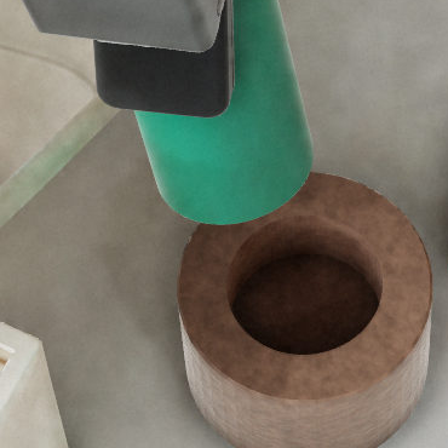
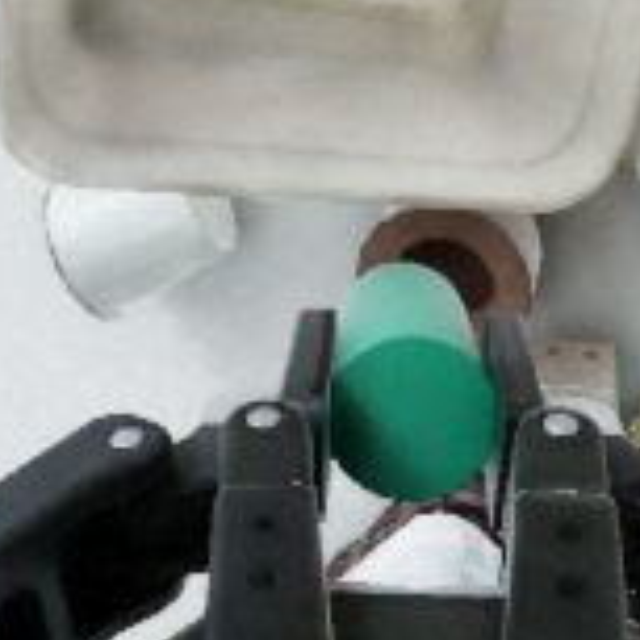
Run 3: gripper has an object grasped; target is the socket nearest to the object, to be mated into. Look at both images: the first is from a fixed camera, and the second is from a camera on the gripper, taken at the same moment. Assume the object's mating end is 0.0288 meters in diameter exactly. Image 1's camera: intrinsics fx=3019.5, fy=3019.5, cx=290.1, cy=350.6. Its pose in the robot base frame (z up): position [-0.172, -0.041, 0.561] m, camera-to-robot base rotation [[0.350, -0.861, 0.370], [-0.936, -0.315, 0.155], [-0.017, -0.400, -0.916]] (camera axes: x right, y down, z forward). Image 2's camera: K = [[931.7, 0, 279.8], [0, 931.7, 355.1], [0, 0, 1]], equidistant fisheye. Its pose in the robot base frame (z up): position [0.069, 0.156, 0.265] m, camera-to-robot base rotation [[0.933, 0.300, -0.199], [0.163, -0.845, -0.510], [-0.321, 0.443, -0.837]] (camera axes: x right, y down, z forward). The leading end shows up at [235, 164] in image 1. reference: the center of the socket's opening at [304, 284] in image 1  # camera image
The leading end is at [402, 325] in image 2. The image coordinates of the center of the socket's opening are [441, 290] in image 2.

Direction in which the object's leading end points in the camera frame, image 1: [0.18, 0.61, 0.78]
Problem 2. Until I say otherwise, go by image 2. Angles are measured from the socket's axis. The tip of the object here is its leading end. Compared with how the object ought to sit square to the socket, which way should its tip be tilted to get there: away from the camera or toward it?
Toward it
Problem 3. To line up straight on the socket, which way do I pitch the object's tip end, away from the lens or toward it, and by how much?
Toward the lens, 15°
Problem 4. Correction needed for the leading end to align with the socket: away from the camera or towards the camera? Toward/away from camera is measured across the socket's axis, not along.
Away
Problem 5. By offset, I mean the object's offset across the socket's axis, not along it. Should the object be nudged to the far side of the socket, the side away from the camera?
Yes
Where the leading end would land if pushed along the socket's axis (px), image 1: [243, 280]
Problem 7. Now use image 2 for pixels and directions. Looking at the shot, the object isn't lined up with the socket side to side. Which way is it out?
Left
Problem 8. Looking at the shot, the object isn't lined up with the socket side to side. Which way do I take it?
Right
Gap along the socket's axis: 48.8 mm
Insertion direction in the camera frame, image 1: [0.02, 0.40, 0.92]
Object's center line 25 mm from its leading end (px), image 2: [404, 356]
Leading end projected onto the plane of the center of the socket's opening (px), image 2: [440, 249]
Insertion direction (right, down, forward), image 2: [0.32, -0.44, 0.84]
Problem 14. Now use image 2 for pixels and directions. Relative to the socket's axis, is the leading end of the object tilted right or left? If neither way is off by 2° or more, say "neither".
Left
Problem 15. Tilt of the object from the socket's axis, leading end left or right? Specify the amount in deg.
8° left
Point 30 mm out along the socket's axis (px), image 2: [420, 337]
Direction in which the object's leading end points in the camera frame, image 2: [0.11, -0.28, 0.96]
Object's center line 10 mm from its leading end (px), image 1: [224, 127]
